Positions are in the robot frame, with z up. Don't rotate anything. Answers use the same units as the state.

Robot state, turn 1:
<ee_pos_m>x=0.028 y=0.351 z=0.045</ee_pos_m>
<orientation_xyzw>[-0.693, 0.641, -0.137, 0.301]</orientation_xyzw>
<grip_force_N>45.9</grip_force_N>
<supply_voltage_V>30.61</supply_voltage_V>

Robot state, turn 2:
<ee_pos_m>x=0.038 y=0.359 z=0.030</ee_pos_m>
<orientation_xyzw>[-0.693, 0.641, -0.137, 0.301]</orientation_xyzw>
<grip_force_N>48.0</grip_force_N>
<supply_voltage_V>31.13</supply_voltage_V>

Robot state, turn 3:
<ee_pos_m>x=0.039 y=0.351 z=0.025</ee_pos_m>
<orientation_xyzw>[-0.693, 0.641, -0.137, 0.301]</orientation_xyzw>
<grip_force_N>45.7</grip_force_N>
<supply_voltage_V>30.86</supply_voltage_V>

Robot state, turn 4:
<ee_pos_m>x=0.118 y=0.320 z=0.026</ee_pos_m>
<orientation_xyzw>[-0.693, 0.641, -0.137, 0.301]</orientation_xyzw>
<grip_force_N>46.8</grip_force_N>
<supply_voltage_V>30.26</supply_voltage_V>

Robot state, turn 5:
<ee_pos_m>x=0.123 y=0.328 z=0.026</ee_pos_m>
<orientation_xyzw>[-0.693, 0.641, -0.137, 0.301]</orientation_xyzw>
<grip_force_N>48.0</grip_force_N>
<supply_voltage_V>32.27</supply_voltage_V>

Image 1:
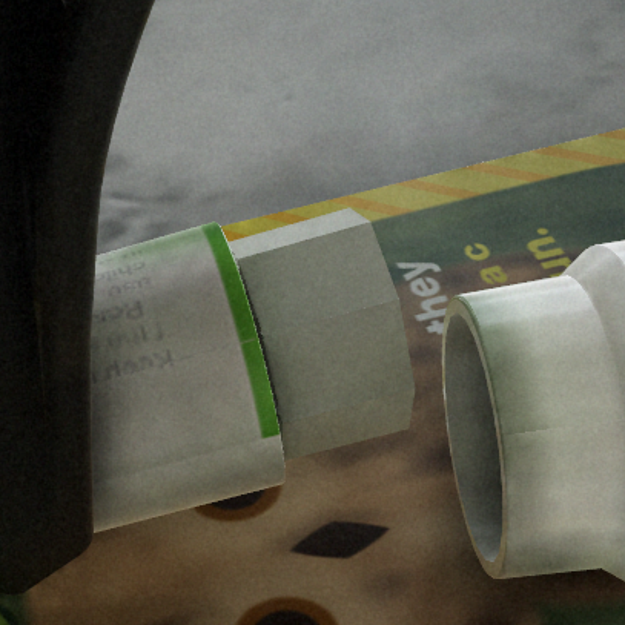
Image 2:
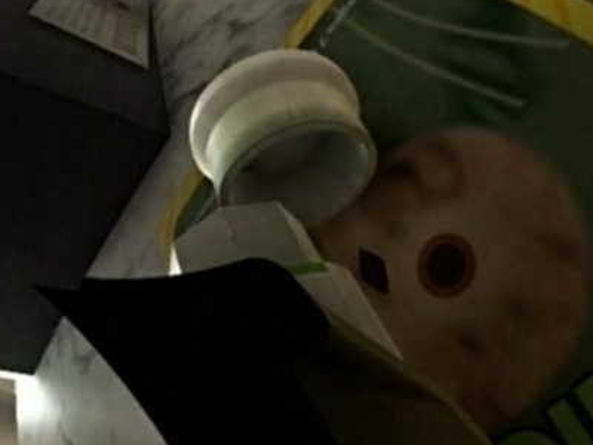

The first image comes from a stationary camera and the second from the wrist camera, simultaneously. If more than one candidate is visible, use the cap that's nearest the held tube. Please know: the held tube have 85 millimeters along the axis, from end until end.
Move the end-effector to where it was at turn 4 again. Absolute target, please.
x=0.118 y=0.320 z=0.026
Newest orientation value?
[-0.693, 0.641, -0.137, 0.301]
